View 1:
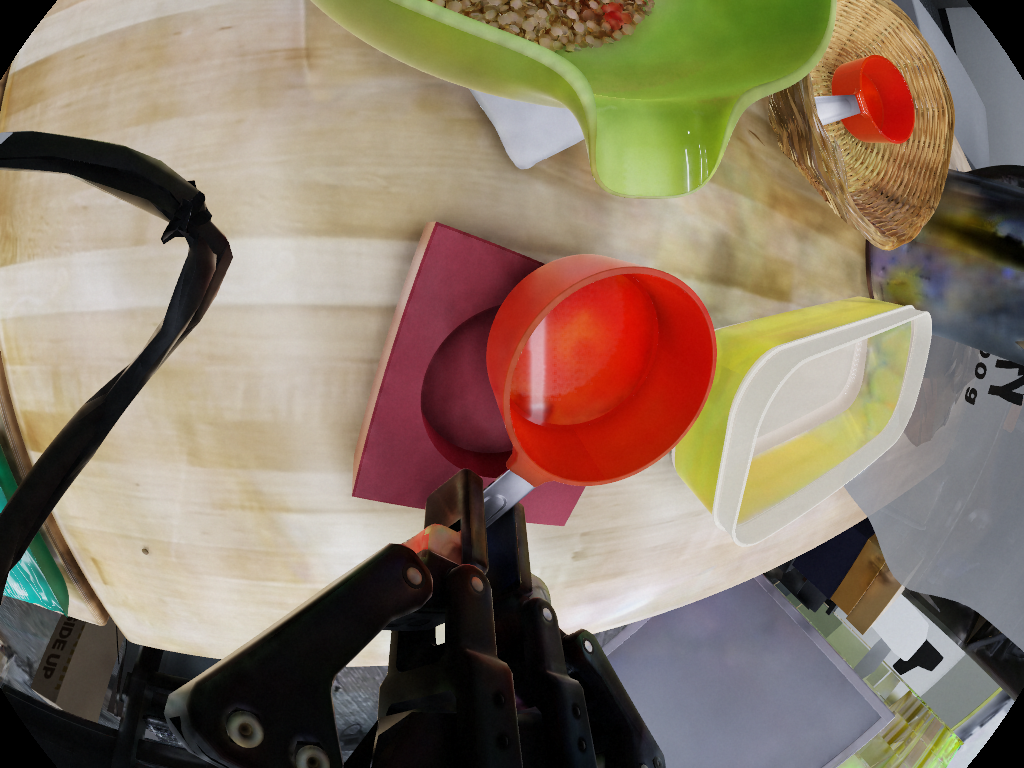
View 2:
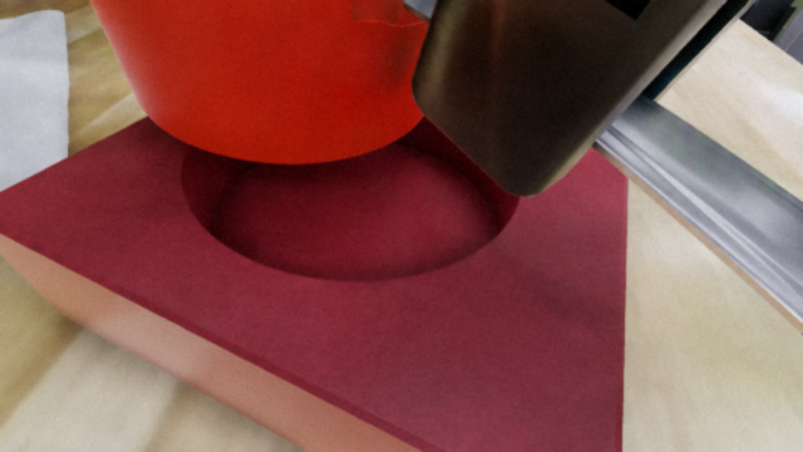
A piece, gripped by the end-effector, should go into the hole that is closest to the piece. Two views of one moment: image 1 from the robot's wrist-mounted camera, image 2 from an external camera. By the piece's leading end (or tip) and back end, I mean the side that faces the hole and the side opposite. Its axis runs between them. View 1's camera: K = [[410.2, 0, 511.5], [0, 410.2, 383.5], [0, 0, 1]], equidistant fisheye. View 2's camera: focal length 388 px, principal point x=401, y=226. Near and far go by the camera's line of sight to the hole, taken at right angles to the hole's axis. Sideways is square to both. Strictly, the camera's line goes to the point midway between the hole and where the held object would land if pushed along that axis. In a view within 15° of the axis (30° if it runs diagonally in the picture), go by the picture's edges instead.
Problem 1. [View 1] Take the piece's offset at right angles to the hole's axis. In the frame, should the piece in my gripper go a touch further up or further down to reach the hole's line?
down
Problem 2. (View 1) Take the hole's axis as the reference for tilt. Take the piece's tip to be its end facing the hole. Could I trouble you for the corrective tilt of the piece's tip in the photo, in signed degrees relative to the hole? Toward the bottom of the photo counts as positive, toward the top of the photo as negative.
+4°
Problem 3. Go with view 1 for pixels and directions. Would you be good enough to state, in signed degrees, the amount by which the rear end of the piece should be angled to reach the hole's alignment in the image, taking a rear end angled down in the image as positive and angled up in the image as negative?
-4°
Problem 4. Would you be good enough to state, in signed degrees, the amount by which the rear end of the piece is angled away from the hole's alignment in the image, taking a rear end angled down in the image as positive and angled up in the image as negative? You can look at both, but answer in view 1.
+4°
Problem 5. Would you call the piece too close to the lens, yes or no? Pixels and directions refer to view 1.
No
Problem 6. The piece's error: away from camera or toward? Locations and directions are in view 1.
Away from the camera.
